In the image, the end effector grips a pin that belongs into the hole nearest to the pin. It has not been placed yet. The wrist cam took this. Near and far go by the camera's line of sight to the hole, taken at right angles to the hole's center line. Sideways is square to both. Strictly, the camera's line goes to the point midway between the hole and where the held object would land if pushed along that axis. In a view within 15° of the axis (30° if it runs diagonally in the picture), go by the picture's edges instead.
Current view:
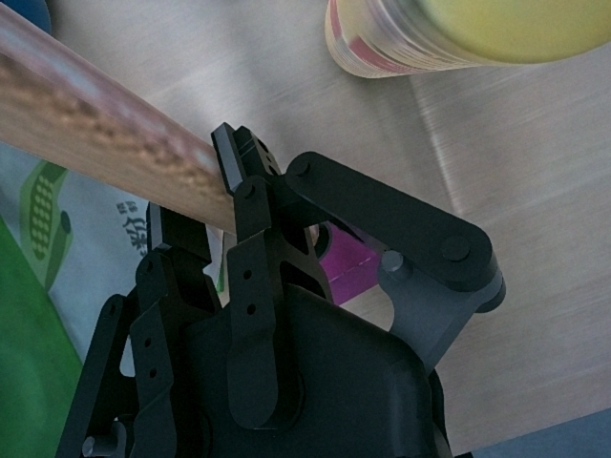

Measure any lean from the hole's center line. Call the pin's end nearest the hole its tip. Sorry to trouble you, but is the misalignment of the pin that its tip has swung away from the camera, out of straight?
Yes
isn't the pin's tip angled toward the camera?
no
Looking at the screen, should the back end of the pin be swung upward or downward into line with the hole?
upward
